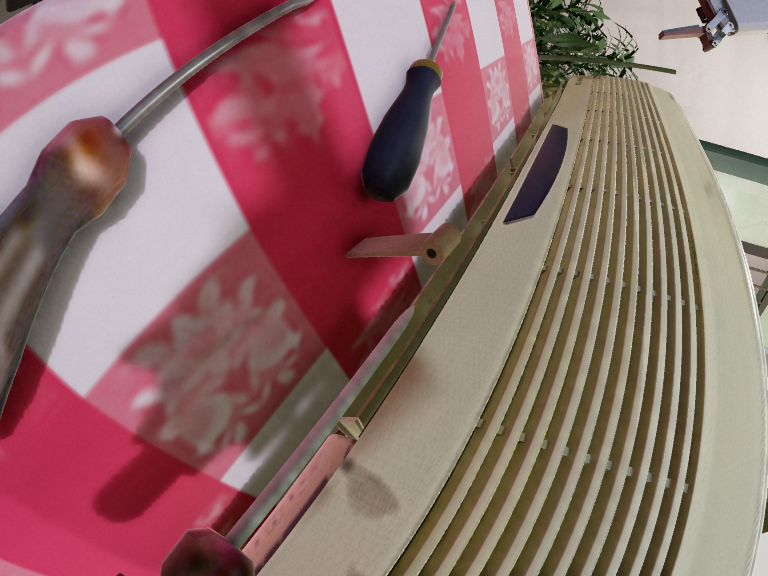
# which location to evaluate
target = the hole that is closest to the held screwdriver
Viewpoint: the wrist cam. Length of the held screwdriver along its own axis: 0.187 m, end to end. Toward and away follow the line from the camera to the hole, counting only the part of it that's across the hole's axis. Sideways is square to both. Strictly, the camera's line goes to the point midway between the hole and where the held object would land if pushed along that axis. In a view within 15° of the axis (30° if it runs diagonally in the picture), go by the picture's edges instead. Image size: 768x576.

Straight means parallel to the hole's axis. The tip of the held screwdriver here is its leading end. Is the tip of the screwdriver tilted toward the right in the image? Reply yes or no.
no

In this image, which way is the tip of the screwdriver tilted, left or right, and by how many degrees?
Left, 3 degrees

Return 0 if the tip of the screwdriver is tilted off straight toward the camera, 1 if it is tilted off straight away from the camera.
1

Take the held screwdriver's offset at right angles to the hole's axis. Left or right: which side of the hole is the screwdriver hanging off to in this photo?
right

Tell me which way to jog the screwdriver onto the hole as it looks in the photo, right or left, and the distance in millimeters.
Left, 9.4 millimeters

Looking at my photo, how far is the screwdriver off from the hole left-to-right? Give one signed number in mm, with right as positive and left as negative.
+9.4 mm
